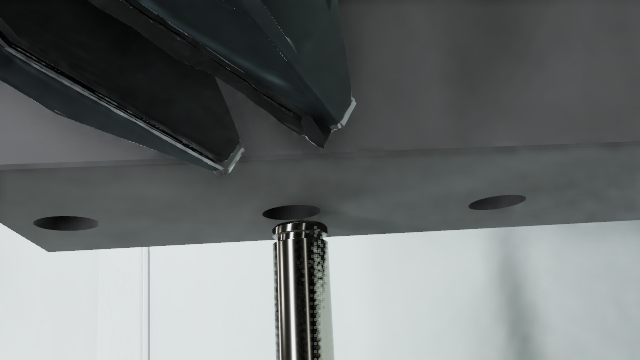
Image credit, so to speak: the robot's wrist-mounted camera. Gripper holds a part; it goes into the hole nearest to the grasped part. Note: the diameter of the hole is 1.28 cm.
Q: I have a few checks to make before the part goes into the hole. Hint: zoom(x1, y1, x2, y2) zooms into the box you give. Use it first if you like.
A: zoom(190, 90, 460, 360)
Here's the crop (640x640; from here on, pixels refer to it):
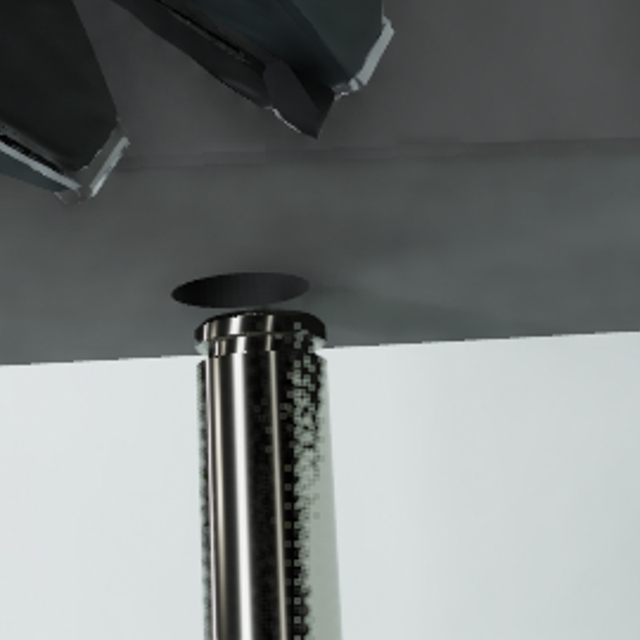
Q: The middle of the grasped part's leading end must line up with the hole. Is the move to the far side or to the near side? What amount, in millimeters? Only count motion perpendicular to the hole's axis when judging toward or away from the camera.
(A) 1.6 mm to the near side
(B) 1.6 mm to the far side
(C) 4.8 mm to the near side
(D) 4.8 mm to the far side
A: A
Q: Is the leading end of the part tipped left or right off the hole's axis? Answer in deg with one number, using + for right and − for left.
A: +2
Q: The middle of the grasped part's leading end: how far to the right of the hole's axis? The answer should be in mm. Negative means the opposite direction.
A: +1.5
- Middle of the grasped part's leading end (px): x=260, y=323
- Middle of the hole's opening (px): x=241, y=291
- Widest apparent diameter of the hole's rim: 140 px
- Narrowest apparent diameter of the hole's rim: 35 px
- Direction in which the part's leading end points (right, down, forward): [-0.05, -0.95, 0.30]
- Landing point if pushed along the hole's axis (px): x=258, y=294
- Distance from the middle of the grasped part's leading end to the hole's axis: 2.2 mm
